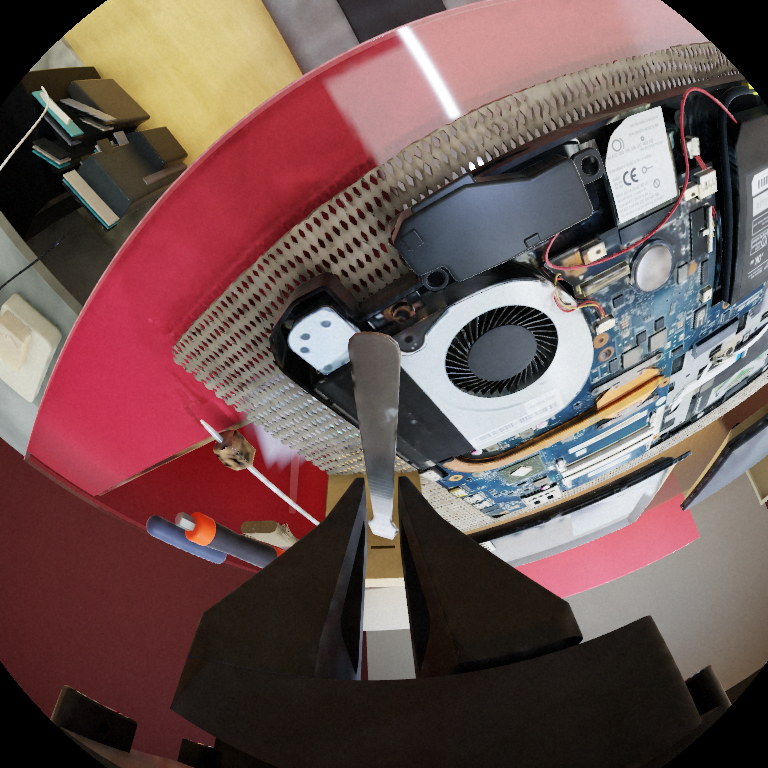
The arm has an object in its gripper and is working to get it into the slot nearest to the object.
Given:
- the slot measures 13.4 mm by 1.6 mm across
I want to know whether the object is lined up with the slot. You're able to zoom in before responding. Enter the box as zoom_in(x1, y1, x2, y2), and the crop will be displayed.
zoom_in(340, 470, 440, 570)
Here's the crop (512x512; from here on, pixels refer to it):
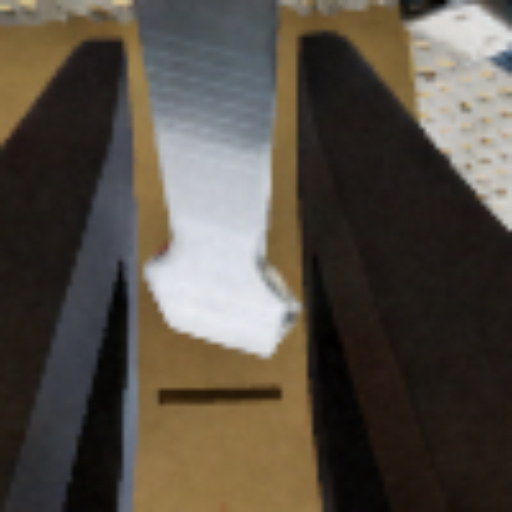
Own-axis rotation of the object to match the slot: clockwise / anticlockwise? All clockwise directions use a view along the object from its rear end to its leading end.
Anticlockwise
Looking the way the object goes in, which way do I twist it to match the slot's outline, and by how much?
Counterclockwise, 18°
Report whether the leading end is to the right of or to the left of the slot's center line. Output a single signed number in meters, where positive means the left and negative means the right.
-0.0006
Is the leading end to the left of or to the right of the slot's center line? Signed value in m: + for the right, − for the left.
0.0006
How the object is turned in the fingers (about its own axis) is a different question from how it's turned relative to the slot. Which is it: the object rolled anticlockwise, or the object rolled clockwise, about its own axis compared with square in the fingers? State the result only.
Clockwise
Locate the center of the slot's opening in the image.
[218, 395]
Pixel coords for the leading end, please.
[221, 341]
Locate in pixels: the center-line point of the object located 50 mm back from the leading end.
[209, 135]
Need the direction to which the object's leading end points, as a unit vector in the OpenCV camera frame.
[0.02, 0.69, 0.72]
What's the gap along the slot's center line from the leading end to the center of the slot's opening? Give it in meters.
0.0198 m
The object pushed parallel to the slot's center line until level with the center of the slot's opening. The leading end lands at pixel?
[224, 394]
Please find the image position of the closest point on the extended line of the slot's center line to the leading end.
[215, 342]
